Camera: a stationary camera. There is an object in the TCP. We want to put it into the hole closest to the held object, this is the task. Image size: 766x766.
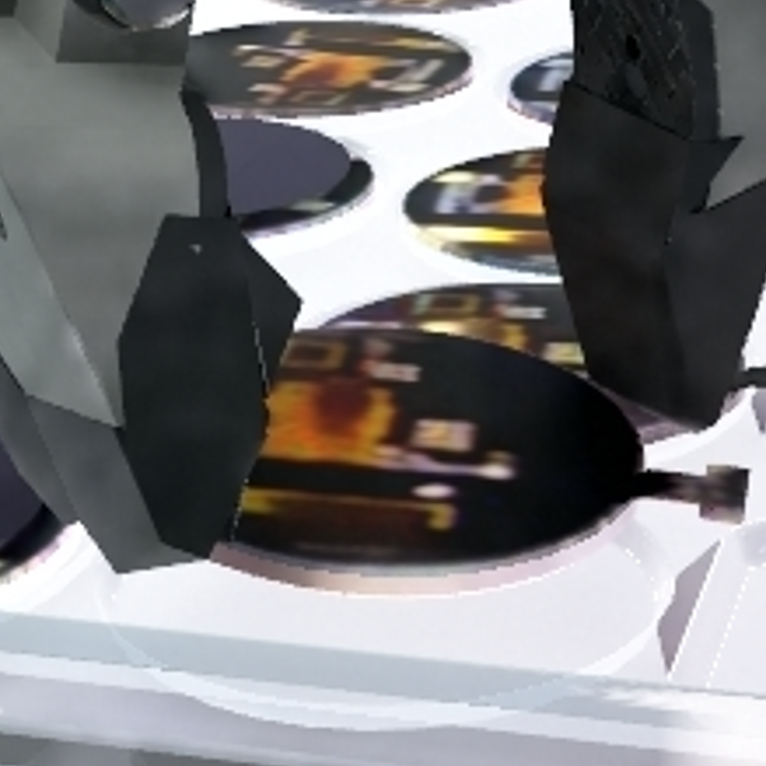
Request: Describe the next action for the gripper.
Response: Swing the object's rear end 3 deg left and 5 deg away from the camera, pivoting on its leading end. Shift the object 7 mm towards the camera. Then guide it straight in.
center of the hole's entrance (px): [381, 570]
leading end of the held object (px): [380, 469]
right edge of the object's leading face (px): [642, 478]
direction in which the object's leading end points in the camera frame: [-0.01, 0.85, 0.52]
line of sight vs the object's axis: 62 deg
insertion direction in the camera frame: [0.04, 0.90, 0.44]
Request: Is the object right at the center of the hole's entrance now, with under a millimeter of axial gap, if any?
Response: no
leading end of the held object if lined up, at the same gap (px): [380, 500]
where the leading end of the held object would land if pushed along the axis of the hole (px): [381, 538]
